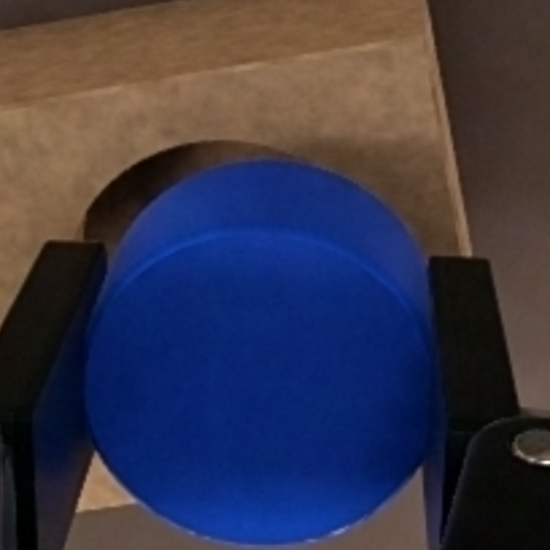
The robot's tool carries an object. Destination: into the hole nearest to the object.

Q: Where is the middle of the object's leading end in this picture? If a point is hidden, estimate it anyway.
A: (269, 314)
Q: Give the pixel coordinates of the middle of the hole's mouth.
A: (227, 288)
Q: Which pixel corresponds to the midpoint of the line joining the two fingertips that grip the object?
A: (268, 328)
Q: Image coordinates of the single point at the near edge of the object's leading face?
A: (295, 162)
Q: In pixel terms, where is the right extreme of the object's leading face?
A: (433, 341)
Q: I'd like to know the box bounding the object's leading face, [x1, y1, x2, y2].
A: [104, 160, 435, 460]
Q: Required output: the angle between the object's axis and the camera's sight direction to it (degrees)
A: 28°
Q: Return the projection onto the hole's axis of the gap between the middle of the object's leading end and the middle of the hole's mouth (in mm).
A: 8.6 mm
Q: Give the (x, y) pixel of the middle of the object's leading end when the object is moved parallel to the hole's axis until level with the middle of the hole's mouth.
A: (274, 277)
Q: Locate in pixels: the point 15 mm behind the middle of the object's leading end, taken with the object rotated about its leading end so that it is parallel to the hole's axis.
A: (259, 389)
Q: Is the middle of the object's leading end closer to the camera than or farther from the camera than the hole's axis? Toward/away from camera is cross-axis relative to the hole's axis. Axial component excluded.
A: closer
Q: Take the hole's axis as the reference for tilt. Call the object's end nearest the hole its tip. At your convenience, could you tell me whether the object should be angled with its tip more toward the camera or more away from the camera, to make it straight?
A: Toward
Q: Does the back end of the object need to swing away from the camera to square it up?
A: Yes
